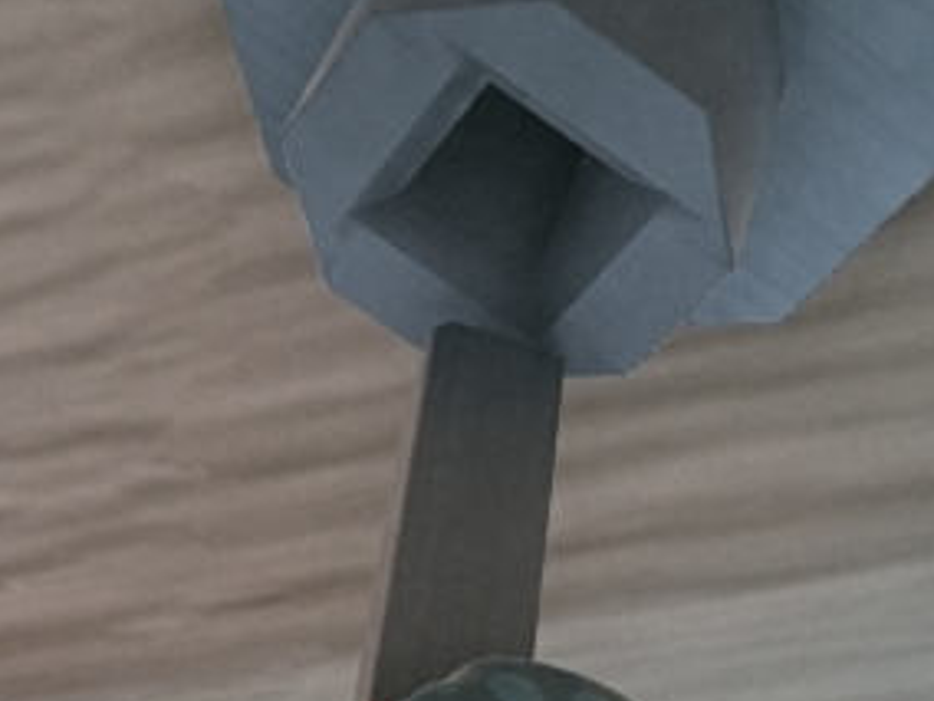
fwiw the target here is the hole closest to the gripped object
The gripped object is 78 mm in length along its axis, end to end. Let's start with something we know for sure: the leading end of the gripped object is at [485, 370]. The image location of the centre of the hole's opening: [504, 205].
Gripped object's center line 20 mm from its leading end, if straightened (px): [392, 611]
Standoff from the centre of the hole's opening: 3.3 mm

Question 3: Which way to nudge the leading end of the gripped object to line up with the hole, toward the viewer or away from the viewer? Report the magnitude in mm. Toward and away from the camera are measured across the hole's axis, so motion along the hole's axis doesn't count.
Toward, 8.6 mm
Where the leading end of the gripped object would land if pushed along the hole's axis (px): [499, 335]
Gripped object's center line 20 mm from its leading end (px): [449, 623]

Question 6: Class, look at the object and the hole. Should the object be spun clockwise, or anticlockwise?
clockwise

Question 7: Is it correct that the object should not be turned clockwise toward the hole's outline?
No
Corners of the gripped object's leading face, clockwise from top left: [438, 306], [563, 337], [530, 431], [410, 401]

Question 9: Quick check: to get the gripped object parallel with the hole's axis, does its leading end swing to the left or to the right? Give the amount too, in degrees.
Right, 8.3°
